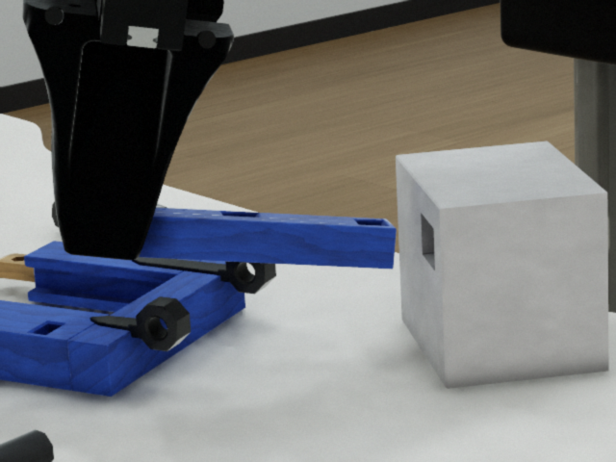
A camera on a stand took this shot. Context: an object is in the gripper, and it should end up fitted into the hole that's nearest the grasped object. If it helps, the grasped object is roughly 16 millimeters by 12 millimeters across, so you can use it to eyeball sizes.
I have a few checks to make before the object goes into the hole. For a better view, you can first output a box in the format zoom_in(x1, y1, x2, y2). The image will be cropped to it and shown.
zoom_in(180, 130, 470, 420)
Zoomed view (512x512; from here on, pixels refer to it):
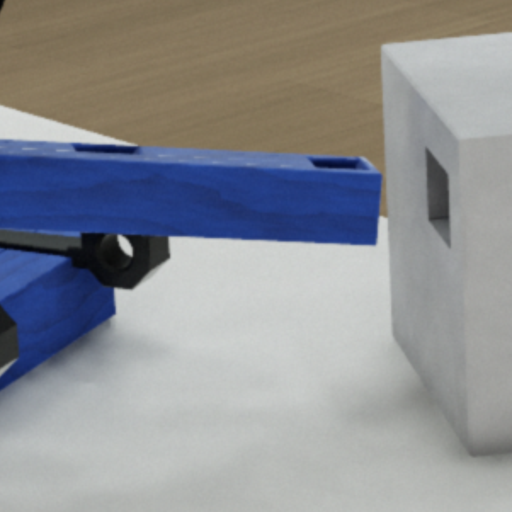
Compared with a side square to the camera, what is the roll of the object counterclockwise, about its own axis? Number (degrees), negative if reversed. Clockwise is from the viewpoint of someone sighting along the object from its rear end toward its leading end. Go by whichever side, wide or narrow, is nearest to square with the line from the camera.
-10
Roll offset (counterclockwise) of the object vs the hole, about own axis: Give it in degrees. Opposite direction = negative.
6
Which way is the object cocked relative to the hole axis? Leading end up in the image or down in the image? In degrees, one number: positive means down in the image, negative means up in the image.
8
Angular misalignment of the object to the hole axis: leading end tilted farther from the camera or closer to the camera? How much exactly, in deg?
0°
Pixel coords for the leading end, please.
[371, 201]
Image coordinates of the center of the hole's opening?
[438, 197]
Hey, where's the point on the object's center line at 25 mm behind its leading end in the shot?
[221, 193]
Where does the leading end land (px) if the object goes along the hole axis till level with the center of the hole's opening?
[437, 194]
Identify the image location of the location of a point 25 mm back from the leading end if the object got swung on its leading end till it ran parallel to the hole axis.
[222, 215]
